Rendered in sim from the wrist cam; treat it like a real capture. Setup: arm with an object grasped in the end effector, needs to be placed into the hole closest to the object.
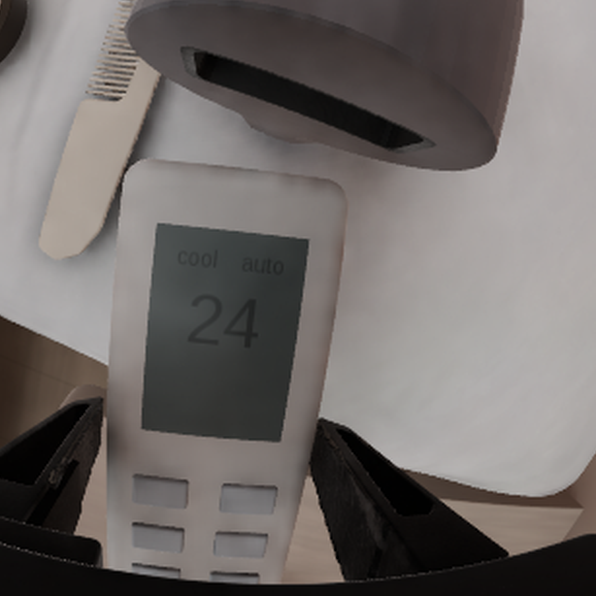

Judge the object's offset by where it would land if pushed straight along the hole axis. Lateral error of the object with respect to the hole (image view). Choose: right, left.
Left

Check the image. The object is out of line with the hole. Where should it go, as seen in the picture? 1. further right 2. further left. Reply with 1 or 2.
1

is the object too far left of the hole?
yes

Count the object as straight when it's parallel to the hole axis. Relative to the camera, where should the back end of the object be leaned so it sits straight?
Away from the camera

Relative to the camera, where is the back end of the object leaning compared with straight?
Toward the camera

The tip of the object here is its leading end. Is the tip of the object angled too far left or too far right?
Too far left

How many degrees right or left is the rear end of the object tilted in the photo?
13° right.

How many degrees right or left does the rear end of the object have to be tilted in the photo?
13° left.
